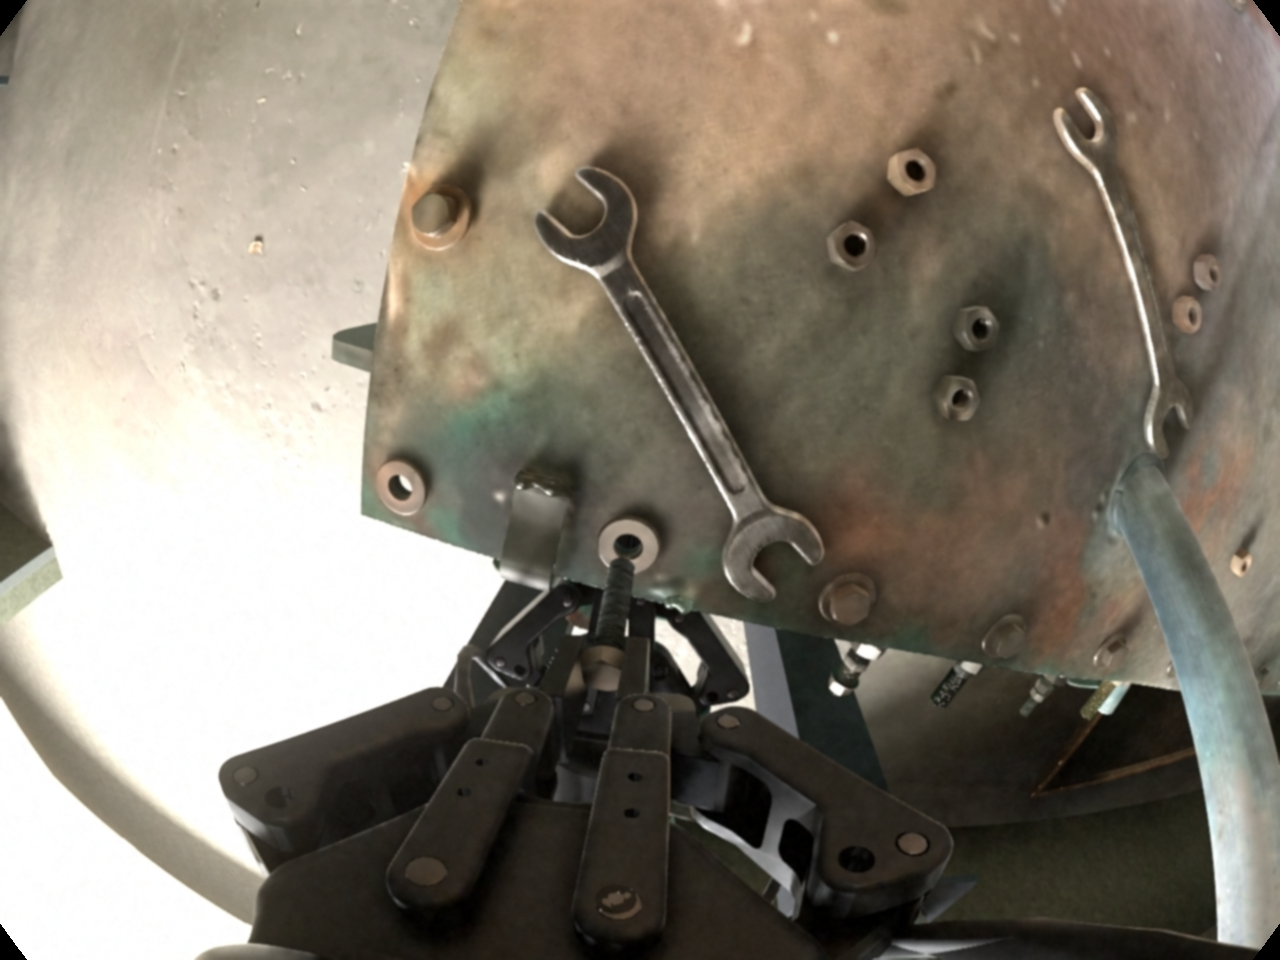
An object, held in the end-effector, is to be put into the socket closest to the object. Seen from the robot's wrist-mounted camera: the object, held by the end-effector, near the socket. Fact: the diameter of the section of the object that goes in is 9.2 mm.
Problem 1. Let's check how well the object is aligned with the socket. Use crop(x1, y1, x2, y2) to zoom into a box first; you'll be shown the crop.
crop(580, 490, 720, 630)
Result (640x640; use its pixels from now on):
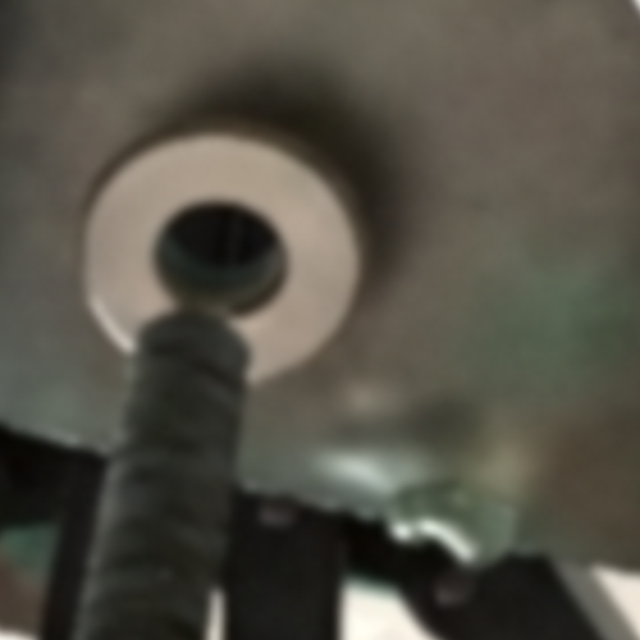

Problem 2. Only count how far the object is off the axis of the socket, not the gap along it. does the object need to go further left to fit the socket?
no

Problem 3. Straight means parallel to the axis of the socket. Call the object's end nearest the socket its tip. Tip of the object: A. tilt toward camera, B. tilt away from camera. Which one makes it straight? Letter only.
B

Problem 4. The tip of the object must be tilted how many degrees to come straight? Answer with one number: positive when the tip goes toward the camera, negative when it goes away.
-16°
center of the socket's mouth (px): (220, 261)
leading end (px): (193, 345)
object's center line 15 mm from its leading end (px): (168, 492)
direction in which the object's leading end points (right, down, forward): [0.09, -0.58, 0.81]
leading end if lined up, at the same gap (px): (201, 346)
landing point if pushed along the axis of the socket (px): (213, 260)
